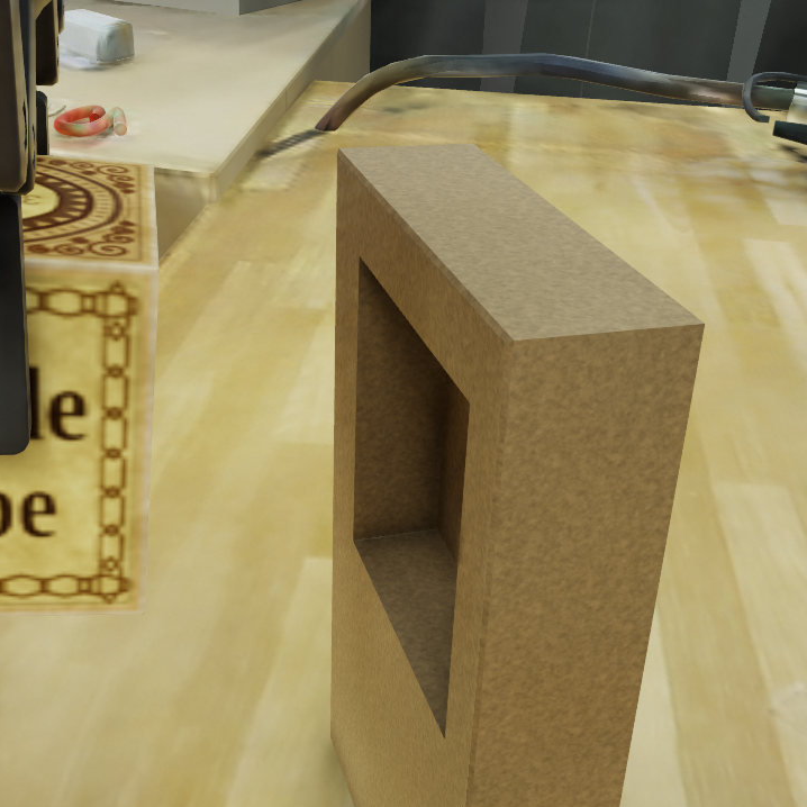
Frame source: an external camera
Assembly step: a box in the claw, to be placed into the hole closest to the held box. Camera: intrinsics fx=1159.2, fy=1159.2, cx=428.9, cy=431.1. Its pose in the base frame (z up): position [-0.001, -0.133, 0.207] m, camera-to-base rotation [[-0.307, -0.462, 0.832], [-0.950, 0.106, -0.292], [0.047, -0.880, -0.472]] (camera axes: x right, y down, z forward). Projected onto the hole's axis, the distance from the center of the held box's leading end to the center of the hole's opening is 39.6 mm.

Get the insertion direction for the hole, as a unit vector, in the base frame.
[0.00, -1.00, 0.00]
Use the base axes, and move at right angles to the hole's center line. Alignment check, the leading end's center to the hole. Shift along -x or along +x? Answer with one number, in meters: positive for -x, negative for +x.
0.0218
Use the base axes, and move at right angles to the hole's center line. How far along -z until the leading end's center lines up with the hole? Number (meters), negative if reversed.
0.0149
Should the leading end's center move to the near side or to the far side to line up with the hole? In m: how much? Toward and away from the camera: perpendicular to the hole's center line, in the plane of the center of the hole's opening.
Near side, 0.0119 m
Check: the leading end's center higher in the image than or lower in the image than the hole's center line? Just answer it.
Higher
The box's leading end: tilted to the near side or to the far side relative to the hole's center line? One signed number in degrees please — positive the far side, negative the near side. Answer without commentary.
-2
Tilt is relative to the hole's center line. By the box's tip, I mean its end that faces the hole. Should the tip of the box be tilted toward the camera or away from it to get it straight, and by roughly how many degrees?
Away from the camera, 2°
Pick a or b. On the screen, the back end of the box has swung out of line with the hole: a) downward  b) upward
b
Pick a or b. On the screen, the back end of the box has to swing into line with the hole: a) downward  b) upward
a
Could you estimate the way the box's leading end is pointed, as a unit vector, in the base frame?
[-0.09, -0.99, -0.10]
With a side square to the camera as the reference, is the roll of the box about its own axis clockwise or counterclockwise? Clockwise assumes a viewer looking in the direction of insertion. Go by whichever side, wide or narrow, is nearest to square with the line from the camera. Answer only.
Clockwise
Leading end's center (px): [149, 376]
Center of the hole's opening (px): [399, 485]
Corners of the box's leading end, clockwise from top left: [153, 163], [159, 267], [145, 615], [142, 451]
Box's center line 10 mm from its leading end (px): [89, 374]
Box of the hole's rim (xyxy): [353, 255, 469, 739]
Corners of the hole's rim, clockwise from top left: [359, 255], [469, 403], [444, 739], [353, 541]
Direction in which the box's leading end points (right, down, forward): [0.97, 0.03, 0.26]
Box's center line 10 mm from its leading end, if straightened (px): [90, 382]
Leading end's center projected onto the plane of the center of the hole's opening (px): [368, 356]
